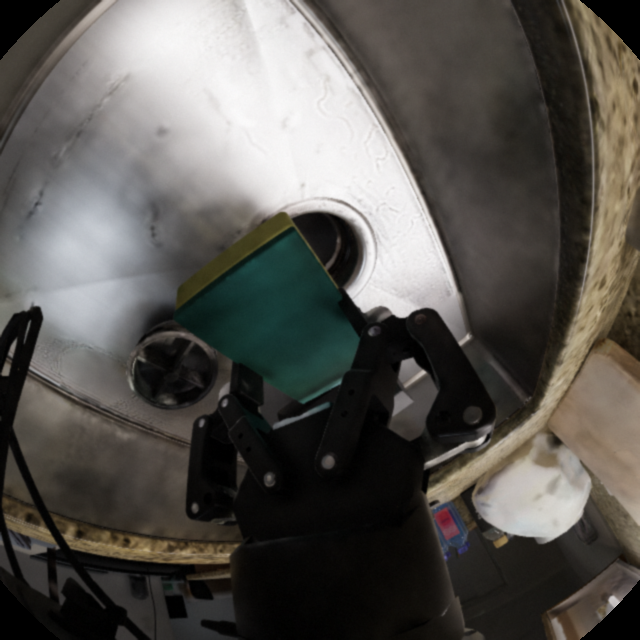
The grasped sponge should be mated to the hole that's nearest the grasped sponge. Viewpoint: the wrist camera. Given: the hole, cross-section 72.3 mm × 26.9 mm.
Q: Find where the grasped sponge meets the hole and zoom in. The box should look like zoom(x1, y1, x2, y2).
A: zoom(130, 190, 520, 580)
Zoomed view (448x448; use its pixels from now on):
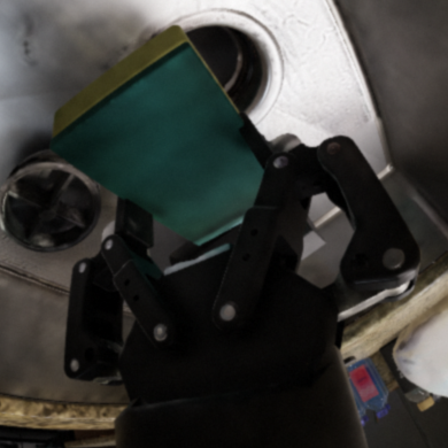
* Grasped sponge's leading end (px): [237, 207]
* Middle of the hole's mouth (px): [209, 244]
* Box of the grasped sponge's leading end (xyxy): [189, 166, 291, 246]
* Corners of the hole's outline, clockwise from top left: [168, 255], [243, 201], [258, 230], [177, 284]
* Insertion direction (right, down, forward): [0.56, 0.50, 0.66]
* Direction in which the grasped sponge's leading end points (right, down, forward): [0.45, 0.52, 0.73]
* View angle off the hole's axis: 40 degrees
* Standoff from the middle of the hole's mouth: 6.4 mm
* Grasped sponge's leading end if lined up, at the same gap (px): [204, 241]
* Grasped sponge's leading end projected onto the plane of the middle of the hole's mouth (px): [242, 210]
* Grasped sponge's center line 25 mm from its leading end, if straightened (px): [216, 191]
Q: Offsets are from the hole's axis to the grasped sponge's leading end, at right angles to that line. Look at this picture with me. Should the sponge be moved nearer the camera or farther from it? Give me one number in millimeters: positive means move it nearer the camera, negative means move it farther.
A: -9.2 mm
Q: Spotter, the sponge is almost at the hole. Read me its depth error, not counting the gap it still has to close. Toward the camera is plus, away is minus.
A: +9.2 mm
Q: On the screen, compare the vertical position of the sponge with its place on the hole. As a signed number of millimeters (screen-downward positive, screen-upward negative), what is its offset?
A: -32.2 mm
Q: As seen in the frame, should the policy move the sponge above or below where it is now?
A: Below
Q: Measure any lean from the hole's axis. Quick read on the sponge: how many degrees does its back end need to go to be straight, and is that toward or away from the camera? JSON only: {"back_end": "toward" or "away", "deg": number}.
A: {"back_end": "away", "deg": 7}
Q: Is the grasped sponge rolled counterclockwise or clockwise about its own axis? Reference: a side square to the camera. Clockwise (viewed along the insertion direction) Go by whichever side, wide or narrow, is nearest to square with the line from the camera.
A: Clockwise
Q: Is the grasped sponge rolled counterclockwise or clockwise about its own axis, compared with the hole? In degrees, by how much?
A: 4 degrees clockwise
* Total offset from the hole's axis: 33.5 mm
